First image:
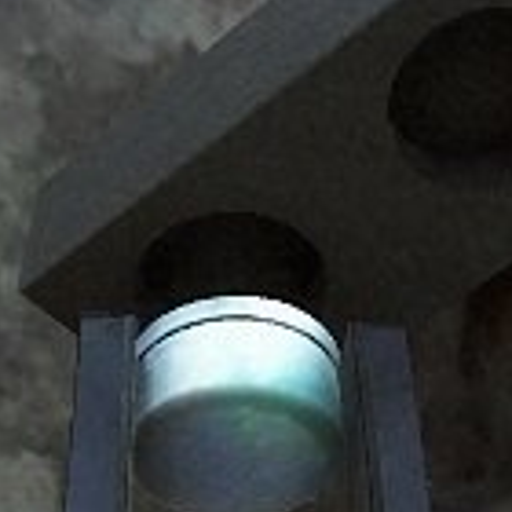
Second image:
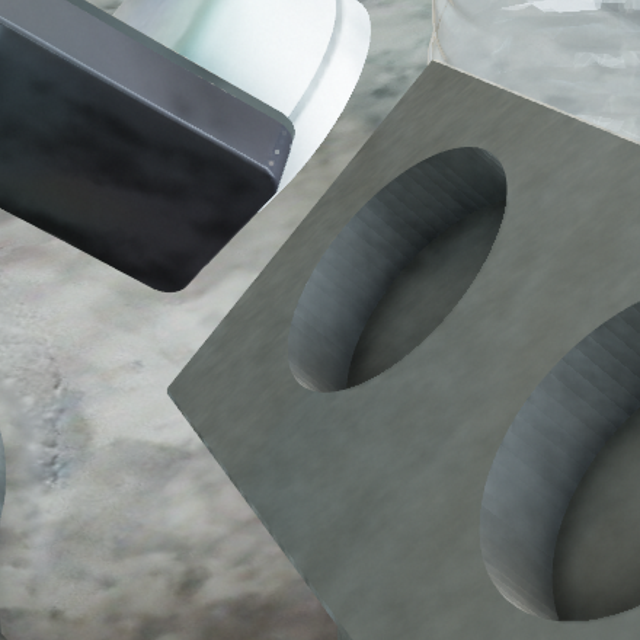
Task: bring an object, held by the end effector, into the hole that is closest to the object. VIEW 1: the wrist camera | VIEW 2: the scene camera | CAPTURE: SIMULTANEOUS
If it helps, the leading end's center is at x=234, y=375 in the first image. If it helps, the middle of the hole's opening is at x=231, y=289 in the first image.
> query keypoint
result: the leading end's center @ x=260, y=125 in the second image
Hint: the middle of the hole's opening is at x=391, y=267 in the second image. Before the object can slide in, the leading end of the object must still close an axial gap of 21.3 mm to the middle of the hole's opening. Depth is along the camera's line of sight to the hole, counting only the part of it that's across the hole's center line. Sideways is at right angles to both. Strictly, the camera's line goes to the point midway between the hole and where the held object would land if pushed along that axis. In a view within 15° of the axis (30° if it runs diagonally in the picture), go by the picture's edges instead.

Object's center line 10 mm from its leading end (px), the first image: x=237, y=431
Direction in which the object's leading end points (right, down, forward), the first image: [-0.06, -0.51, 0.86]
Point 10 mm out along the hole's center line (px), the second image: x=321, y=210
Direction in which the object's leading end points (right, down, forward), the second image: [0.76, 0.53, 0.38]
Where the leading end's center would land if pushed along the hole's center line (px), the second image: x=414, y=253
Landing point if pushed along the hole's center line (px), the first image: x=229, y=274
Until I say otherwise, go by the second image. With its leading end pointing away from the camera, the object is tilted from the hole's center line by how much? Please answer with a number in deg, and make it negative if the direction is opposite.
0
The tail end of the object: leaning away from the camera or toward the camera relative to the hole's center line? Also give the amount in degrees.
0 degrees
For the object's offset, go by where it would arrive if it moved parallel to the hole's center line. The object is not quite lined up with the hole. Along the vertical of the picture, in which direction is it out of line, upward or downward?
Upward
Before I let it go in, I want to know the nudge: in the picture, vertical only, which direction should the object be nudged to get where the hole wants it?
Down
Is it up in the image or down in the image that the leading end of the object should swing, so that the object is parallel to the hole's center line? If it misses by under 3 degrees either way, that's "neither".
neither
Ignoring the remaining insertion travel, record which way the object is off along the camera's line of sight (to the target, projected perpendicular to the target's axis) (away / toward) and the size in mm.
Toward, 1.8 mm
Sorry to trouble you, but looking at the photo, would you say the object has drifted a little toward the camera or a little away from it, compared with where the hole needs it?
toward
